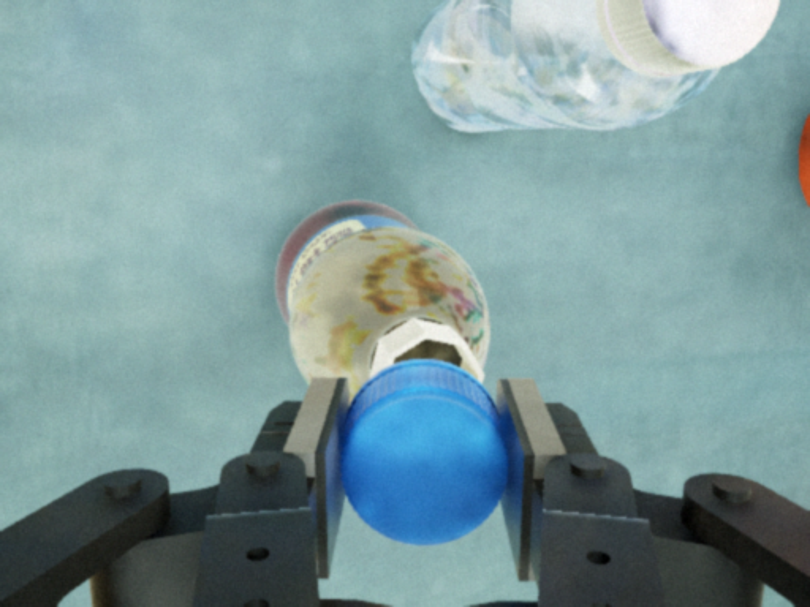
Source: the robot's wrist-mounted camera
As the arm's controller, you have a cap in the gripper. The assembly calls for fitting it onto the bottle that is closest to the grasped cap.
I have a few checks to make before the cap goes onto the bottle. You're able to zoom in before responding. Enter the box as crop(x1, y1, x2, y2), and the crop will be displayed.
crop(260, 270, 550, 560)
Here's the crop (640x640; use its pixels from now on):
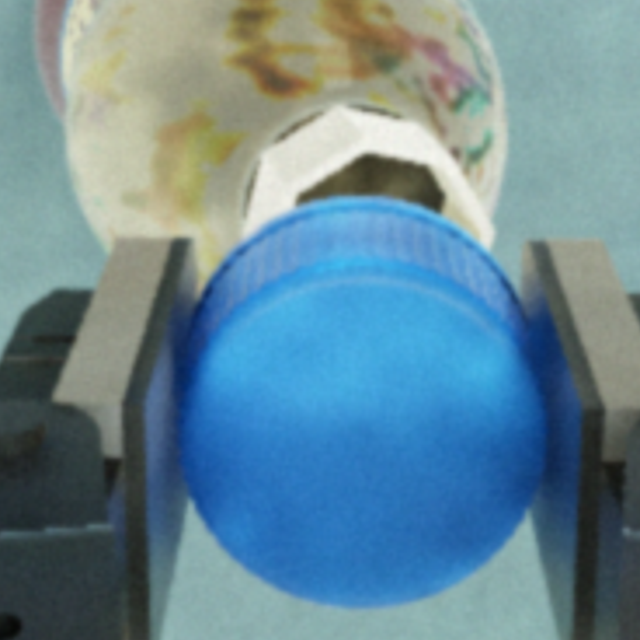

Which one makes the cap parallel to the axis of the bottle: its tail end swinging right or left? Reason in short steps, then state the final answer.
Leading end at [358, 361]
10 mm back along its center line: [360, 405]
If it were straight, that would be at [383, 405]
The difference has a component of 22.5 px left
At about 11.75 px/mm, that's 22.5 / 11.75 = 1.9 mm
Its tail end leans asin(1.9 / 10) = 11° that way, so its leading end points right
So: Right
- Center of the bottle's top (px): [379, 252]
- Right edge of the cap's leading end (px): [530, 361]
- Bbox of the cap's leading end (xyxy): [187, 195, 529, 521]
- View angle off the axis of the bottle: 22°
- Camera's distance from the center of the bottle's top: 18.4 cm

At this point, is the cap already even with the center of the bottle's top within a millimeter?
No
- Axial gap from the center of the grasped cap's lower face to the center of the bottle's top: 28.8 mm
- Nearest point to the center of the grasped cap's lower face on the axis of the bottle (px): [450, 350]
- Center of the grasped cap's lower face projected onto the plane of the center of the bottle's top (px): [300, 261]
